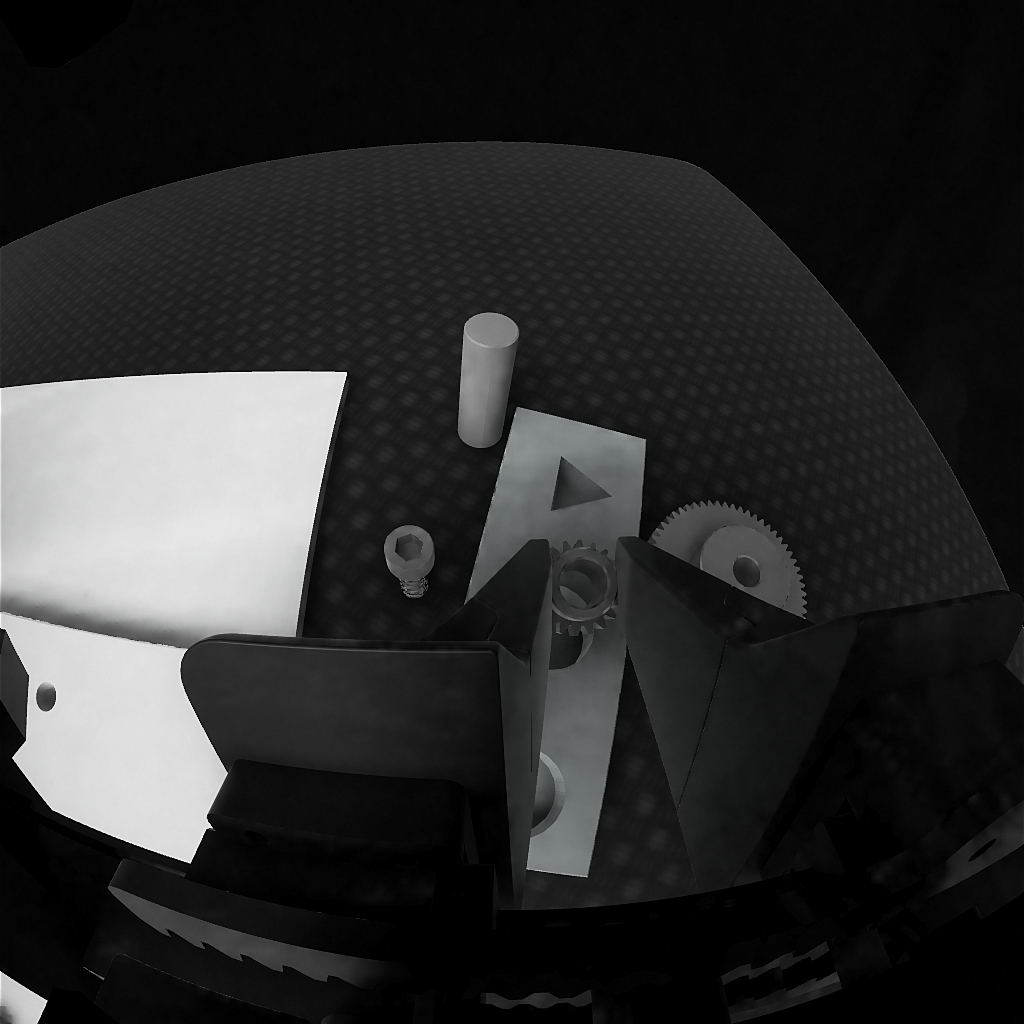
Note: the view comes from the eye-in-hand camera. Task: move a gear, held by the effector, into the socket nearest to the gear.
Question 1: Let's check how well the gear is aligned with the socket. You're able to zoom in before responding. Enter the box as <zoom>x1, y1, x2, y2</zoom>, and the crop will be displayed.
<zoom>430, 480, 680, 730</zoom>
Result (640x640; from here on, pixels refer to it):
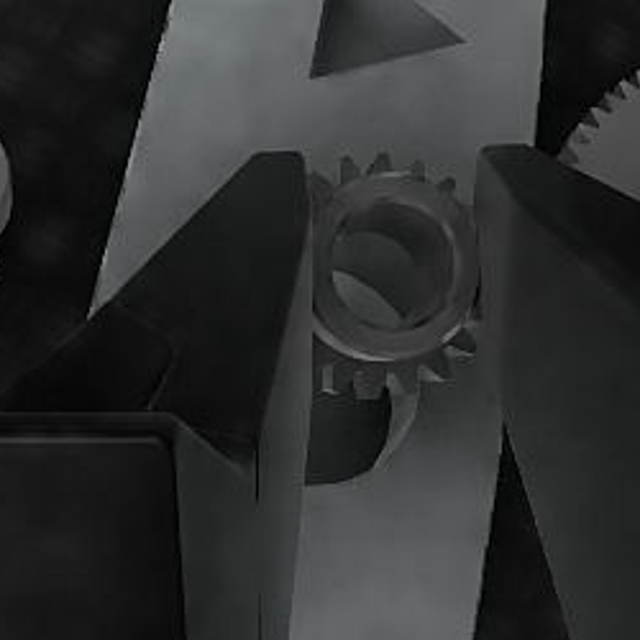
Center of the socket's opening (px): [308, 373]
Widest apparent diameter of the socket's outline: 230 px
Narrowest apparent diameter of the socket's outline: 215 px
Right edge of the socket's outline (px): [420, 374]
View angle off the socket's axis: 19.7 deg
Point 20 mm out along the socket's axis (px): [350, 309]
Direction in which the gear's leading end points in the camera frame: [0.01, 0.23, 0.97]
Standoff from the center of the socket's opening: 10.2 mm
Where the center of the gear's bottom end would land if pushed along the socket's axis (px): [344, 317]
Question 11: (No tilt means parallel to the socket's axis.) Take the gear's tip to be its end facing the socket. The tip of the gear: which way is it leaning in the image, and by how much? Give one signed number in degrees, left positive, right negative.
-7.0°
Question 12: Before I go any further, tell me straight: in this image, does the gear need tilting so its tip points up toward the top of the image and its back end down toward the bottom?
No
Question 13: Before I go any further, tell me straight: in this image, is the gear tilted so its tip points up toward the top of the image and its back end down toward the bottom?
Yes
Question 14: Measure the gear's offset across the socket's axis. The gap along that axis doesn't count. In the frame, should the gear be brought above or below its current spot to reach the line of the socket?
Below
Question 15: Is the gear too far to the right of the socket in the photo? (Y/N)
Y
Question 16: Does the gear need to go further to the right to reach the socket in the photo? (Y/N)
N
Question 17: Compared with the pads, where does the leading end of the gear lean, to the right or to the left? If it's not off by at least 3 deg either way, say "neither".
neither
